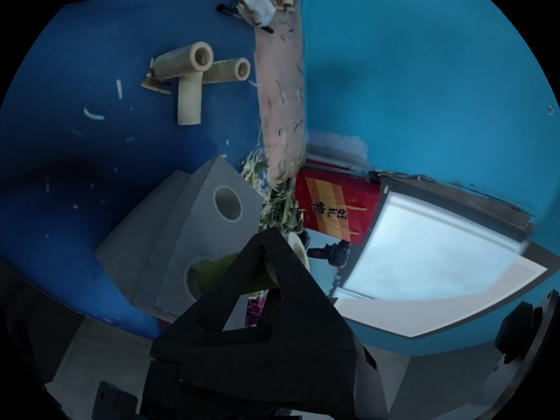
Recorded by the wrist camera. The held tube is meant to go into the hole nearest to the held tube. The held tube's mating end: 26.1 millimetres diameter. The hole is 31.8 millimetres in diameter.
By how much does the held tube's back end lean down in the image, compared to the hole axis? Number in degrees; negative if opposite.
-1

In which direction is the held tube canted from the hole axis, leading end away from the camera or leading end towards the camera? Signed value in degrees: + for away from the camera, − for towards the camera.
-8

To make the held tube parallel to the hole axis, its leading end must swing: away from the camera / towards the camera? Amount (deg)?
8° away

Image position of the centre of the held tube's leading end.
(210, 281)

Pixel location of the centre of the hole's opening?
(206, 281)

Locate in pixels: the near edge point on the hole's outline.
(187, 285)

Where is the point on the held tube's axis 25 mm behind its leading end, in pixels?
(239, 273)

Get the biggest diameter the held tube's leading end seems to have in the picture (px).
38

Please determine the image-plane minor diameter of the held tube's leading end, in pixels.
26

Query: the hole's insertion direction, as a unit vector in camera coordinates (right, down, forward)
[-0.81, 0.36, 0.46]

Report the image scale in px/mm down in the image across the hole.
1.5

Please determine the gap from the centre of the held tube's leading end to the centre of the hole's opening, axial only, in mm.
4.9

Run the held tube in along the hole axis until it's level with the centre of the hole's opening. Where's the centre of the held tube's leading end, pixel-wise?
(206, 281)

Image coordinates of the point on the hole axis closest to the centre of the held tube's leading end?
(210, 280)

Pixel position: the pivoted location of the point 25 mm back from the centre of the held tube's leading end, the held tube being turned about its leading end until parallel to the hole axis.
(236, 275)
